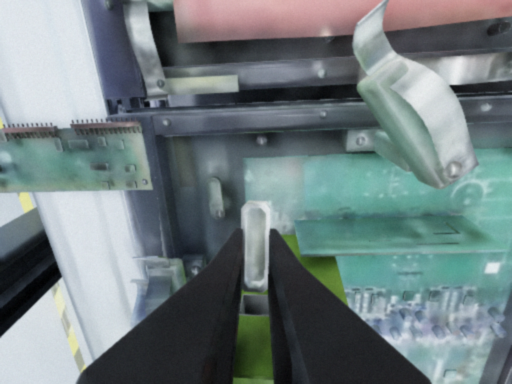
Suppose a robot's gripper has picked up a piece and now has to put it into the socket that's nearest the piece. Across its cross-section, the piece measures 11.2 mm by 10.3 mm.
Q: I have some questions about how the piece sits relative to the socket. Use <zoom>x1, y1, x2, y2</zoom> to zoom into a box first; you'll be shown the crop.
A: <zoom>180, 160, 380, 360</zoom>
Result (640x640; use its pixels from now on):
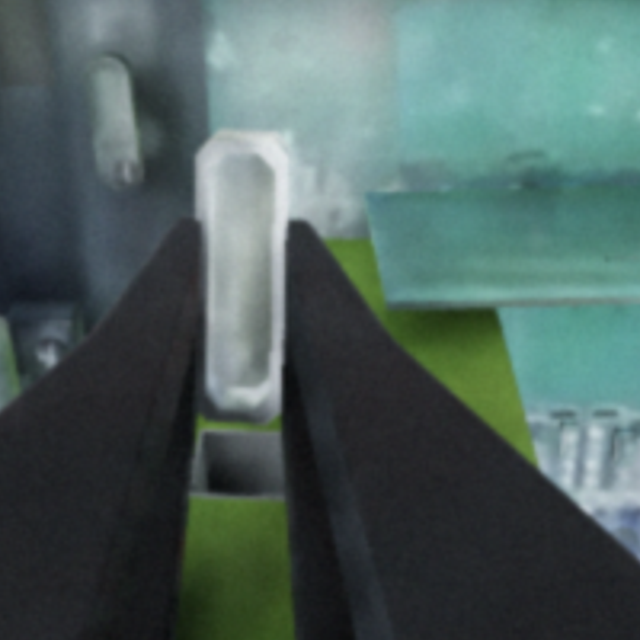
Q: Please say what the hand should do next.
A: Tilt the piece's rear end 4.4 degrees left and 15.2 degrees closer to the camera, pivoting on its leading end. Shift the piece 2.7 mm farther from the camera. Then push it straight in.
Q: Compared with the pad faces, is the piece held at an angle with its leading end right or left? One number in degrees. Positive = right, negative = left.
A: 0.0
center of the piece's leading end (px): (240, 405)
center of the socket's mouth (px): (242, 463)
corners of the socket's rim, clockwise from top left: (204, 431), (290, 435), (285, 497), (191, 493)
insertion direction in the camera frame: [0.05, 0.93, 0.37]
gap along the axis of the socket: 12.1 mm
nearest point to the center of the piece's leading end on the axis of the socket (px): (238, 391)
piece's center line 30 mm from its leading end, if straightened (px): (228, 200)
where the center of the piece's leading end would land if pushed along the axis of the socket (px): (244, 477)
